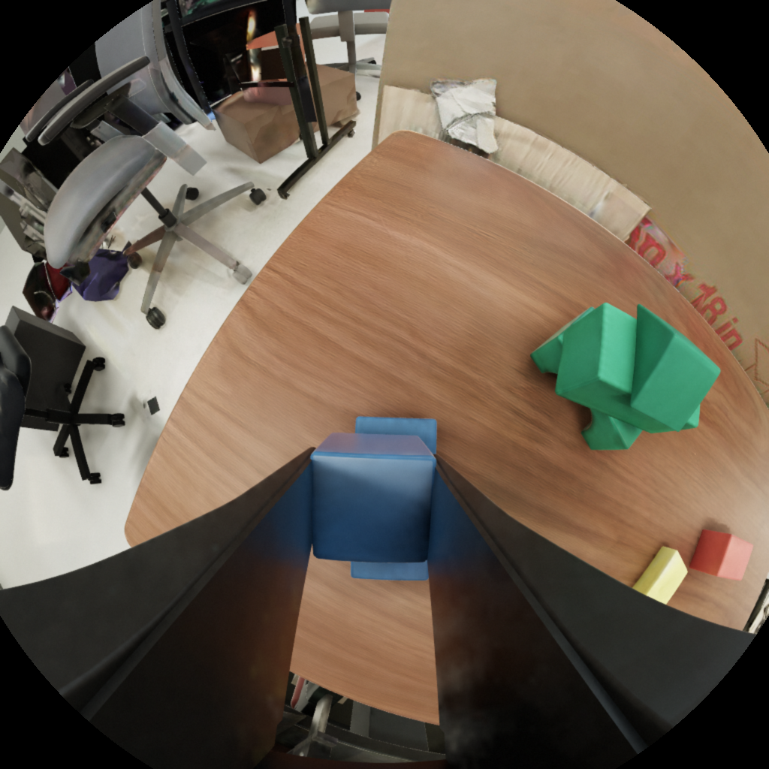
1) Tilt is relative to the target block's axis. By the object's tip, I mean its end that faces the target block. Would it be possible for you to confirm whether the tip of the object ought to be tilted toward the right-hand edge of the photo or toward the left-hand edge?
It ought to be tilted toward the right-hand edge.
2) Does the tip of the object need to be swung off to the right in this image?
Yes.
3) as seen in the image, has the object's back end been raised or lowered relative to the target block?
it's been lowered.
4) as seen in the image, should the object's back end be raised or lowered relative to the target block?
it should be raised.
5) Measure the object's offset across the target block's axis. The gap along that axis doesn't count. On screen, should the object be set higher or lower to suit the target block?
lower
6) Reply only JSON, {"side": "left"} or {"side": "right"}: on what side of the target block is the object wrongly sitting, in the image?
{"side": "left"}
